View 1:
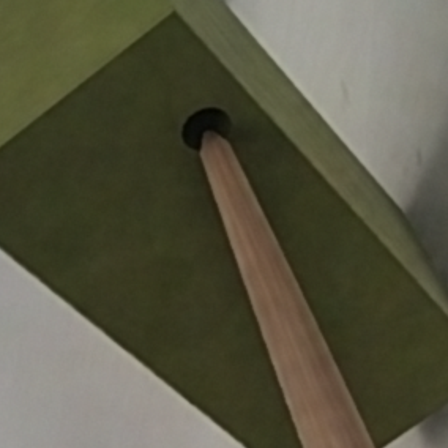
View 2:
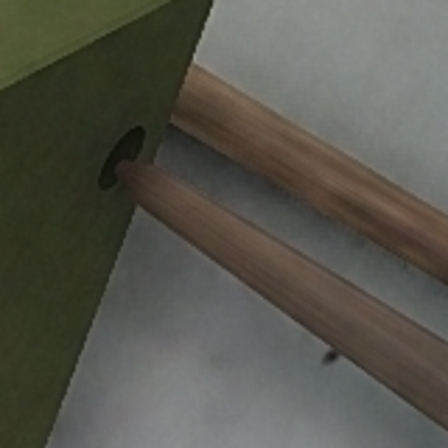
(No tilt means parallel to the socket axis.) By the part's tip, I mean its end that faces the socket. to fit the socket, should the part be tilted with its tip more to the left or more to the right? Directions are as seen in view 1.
left
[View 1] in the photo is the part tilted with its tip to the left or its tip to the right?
right
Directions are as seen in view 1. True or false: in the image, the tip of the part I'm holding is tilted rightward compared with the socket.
True
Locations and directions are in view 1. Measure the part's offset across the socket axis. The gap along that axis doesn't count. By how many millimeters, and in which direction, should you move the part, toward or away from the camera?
0.7 mm toward the camera
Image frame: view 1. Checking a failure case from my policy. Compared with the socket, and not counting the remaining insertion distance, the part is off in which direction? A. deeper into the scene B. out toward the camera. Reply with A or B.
A
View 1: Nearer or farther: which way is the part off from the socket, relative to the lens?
Farther
